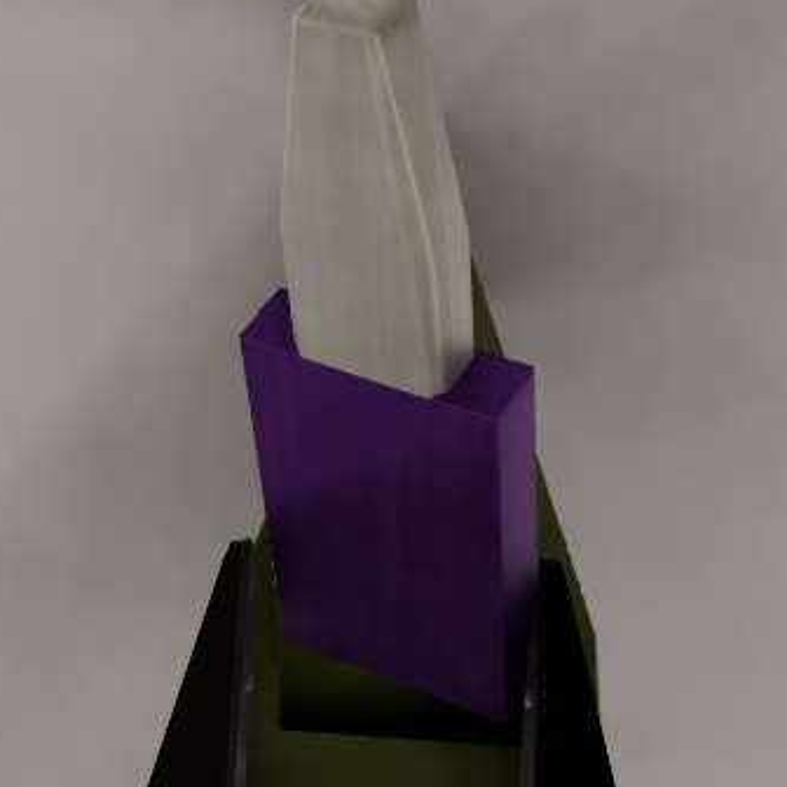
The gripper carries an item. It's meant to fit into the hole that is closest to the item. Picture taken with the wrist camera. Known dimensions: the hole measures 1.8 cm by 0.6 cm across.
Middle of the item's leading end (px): (408, 655)
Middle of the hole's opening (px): (409, 703)
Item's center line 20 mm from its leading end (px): (391, 445)
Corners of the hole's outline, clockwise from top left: (281, 660), (539, 678), (541, 748), (276, 729)
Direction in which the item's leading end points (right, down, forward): [0.12, 0.69, 0.72]
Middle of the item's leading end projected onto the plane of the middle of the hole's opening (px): (402, 705)
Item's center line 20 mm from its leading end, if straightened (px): (432, 451)

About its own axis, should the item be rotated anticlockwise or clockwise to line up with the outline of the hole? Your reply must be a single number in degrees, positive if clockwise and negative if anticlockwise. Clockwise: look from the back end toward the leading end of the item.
-26.8

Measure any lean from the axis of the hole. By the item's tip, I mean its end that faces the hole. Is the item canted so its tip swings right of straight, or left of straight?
Right

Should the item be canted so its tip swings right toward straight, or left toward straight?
Left

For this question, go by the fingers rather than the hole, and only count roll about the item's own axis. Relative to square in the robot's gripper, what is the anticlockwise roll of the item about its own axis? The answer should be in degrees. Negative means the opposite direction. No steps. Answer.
-26.0

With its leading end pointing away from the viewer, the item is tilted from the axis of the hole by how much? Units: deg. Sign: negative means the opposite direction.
-0.6
